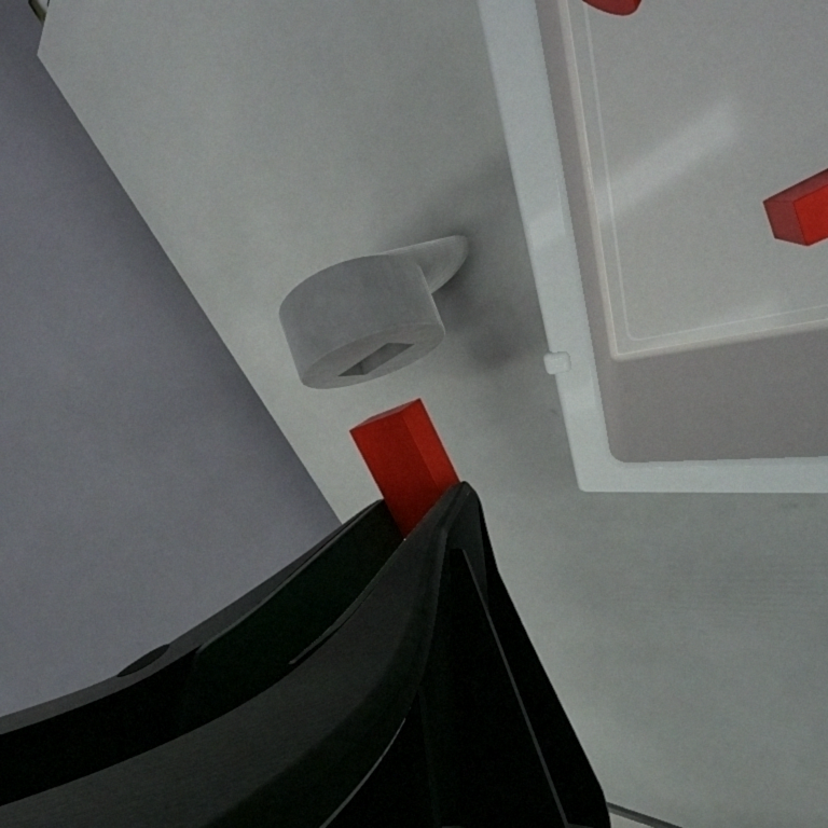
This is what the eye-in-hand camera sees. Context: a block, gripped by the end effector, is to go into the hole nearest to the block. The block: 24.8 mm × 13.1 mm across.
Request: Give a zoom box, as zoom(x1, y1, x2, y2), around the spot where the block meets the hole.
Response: zoom(220, 280, 540, 600)
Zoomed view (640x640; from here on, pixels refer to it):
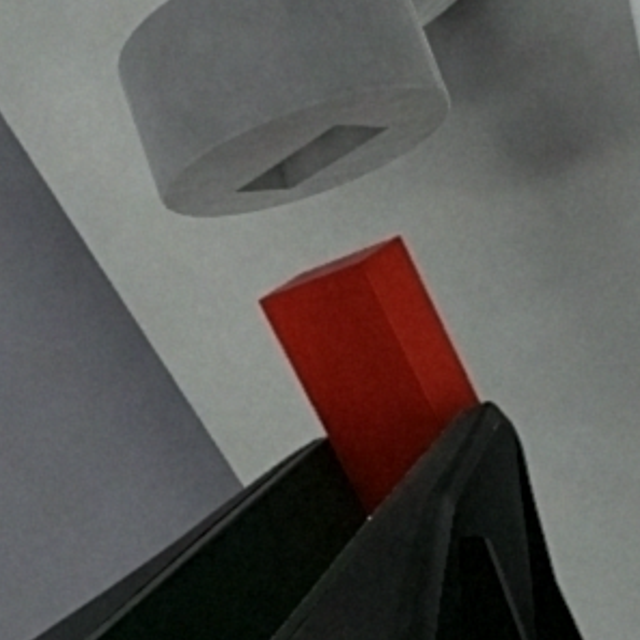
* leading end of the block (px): [327, 267]
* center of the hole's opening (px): [310, 160]
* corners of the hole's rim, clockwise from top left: [233, 192], [335, 124], [390, 126], [291, 188]
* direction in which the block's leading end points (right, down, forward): [-0.43, -0.89, -0.14]
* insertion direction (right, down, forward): [-0.35, -0.93, 0.11]
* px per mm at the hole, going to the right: 5.8
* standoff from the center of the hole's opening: 18.6 mm
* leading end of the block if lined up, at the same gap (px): [347, 260]
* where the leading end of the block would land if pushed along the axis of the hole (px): [291, 167]

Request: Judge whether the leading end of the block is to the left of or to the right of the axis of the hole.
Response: left

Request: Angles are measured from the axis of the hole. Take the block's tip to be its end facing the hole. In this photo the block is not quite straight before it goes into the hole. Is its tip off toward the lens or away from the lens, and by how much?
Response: Toward the lens, 14°

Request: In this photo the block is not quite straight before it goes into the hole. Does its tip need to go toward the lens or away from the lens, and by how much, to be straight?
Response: Away from the lens, 14°

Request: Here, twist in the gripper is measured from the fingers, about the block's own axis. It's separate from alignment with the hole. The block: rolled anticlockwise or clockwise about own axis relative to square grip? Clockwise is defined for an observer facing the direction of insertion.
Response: anticlockwise

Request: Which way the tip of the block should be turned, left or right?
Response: It should be turned to the right.

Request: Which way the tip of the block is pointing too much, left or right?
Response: It points too much to the left.
